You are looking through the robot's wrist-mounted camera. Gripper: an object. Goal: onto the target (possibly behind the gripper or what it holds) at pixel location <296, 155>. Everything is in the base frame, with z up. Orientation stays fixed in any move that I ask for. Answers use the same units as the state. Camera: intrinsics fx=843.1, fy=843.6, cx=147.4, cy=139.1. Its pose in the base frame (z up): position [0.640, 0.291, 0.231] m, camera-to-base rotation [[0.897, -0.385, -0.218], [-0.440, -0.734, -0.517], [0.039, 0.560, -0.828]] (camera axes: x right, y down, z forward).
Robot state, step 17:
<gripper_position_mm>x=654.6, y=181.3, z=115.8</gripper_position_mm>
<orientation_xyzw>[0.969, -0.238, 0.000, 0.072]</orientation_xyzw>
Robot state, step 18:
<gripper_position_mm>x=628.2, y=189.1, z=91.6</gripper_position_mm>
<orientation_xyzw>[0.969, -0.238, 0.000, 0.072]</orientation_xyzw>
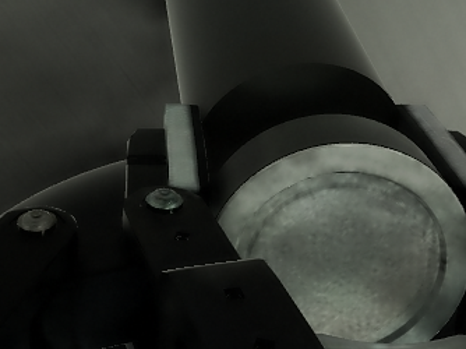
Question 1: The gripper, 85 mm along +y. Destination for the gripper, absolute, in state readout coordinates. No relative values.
x=628.2, y=274.1, z=91.6

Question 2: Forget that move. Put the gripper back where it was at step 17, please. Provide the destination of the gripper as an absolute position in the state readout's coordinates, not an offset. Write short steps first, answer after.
Now at x=628.2, y=189.1, z=91.6
Move by x=26.4, y=-7.8, z=24.2
x: 628.2 + 26.4 = 654.6
y: 189.1 - 7.8 = 181.3
z: 91.6 + 24.2 = 115.8
Answer: x=654.6, y=181.3, z=115.8

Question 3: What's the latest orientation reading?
[0.969, -0.238, 0.000, 0.072]
